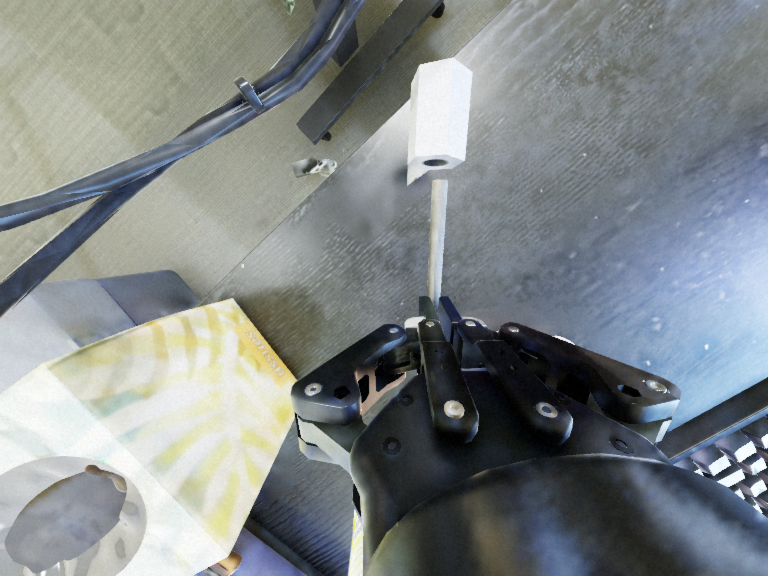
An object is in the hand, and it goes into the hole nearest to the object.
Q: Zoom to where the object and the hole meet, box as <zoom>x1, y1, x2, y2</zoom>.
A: <zoom>370, 130, 490, 250</zoom>
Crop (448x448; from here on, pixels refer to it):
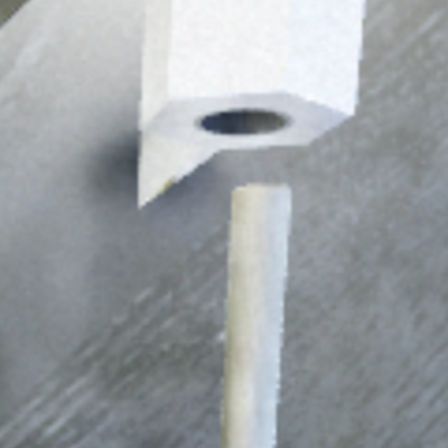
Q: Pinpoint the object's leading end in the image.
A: [261, 186]
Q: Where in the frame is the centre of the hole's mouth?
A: [242, 123]
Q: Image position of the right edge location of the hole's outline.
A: [286, 122]
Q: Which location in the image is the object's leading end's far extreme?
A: [261, 187]
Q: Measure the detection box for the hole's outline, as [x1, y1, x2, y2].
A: [199, 110, 286, 135]
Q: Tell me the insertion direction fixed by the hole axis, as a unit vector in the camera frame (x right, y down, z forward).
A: [0.03, -0.98, -0.19]
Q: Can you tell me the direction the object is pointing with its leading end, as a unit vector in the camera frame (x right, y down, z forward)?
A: [-0.01, -0.94, -0.35]
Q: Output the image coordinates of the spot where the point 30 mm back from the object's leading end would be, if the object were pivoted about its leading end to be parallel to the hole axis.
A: [247, 390]
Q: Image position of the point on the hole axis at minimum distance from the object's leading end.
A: [238, 193]
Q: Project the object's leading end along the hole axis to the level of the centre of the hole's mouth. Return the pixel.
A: [266, 113]
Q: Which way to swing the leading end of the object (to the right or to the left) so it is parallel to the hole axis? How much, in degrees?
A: right, 0.9°
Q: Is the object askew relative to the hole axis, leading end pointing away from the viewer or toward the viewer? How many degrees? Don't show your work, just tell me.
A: toward, 9.5°
